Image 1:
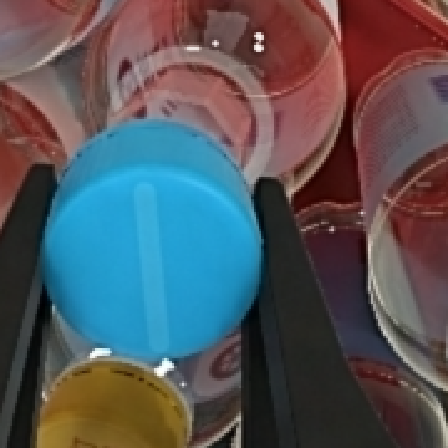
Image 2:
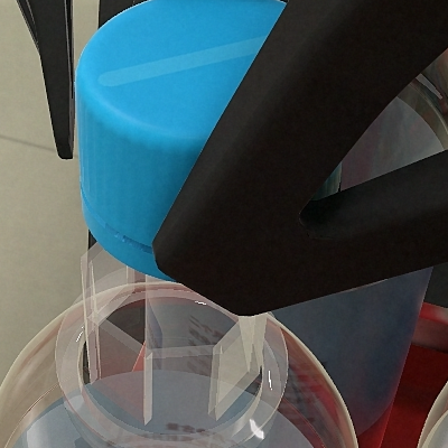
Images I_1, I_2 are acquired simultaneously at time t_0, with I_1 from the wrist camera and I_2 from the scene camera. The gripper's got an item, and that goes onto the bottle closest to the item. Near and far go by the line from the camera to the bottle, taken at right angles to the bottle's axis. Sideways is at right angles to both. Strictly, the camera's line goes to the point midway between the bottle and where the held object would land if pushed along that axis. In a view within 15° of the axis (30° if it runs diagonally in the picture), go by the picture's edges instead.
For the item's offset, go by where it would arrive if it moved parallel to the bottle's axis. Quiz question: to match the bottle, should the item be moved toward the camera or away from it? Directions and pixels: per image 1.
Toward it

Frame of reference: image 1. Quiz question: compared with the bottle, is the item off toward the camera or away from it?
Away from it

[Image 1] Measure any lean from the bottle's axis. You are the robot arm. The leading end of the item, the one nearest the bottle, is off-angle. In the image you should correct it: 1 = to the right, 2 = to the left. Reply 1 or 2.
1

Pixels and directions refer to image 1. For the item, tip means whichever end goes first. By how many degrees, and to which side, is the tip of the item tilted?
10° to the left

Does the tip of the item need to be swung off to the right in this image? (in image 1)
Yes.
